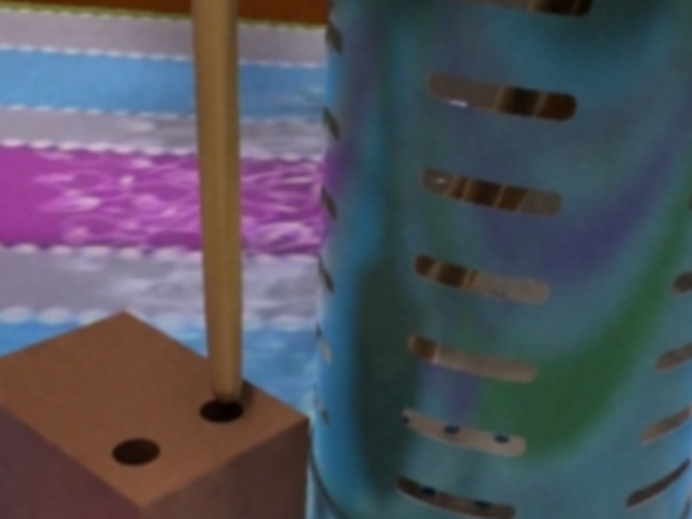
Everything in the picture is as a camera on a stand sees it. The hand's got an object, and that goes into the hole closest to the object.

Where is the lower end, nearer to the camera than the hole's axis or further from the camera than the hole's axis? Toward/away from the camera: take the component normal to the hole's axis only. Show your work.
Lower end at (226, 400), hole at (221, 410)
Gap along the axis ≈ 3.7 mm
Pushed straight in, it lands at (226, 421)
Its miss has a component of 10.5 px nearer to the camera
Scale that way ≈ 3.58 px/mm
Offset = 10.5 / 3.58 = 2.9 mm
=> nearer

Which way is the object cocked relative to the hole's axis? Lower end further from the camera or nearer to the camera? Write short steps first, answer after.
If it were straight, the object would be seen about 57° from end-on
It's seen about 70° from end-on
Its top leans 70 - 57 = 13° further from the camera, so its lower end points nearer to the camera
=> nearer

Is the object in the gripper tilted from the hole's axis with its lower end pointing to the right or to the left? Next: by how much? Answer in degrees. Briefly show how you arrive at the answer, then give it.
Lower end at (226, 400)
30 mm back along its center line: (220, 204)
If it were straight, that would be at (225, 218)
The difference has a component of 4.5 px to the left
At about 7.2 px/mm, that's 4.5 / 7.2 = 0.6 mm
Its top leans asin(0.6 / 30) = 1° that way, so its lower end points to the right
=> right, 1 degree
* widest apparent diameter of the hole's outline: 45 px
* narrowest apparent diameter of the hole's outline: 24 px
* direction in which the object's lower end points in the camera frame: [-0.02, 0.96, 0.27]
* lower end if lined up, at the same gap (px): (221, 390)
